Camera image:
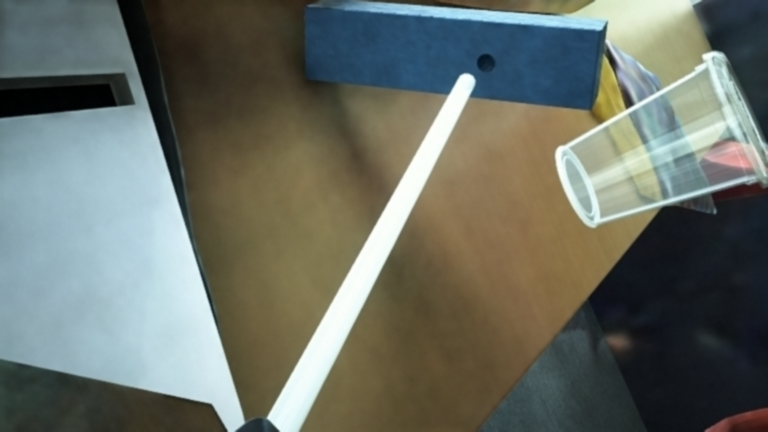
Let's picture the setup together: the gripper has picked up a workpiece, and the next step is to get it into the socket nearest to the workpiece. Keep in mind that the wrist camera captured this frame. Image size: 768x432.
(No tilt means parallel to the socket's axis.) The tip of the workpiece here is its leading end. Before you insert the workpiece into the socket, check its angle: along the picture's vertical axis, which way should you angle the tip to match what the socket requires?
Down
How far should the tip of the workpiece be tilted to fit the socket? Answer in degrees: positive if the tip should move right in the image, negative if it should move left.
+3°
